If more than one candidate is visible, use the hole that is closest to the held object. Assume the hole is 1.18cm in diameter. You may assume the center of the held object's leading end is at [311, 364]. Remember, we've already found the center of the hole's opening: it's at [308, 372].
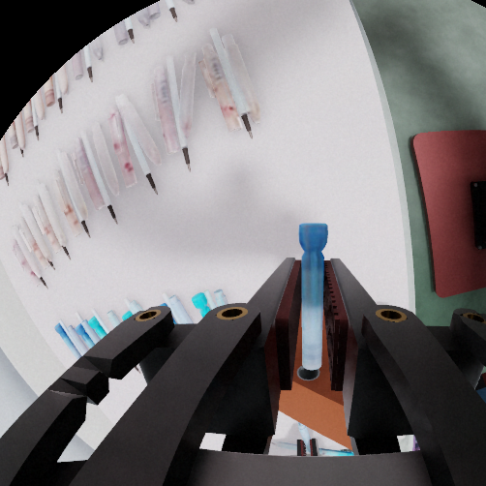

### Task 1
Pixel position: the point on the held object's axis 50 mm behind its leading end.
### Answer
[312, 275]
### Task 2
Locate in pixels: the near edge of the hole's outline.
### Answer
[308, 379]
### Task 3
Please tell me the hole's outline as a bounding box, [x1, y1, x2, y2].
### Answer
[298, 365, 318, 379]
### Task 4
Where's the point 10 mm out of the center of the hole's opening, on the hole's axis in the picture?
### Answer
[308, 359]
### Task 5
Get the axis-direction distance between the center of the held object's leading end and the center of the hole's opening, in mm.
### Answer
9.5 mm
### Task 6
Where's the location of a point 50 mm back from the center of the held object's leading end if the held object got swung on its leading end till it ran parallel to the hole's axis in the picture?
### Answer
[313, 282]
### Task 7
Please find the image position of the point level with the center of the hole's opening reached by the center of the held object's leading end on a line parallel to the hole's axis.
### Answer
[311, 376]
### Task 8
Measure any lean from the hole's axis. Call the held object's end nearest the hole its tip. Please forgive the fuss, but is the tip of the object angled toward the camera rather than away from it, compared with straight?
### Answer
Yes
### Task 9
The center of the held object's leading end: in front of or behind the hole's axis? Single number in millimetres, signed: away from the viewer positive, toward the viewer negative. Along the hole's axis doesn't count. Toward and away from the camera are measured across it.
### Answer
-3.6
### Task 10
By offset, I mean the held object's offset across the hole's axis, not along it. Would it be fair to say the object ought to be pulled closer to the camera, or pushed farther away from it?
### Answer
pushed
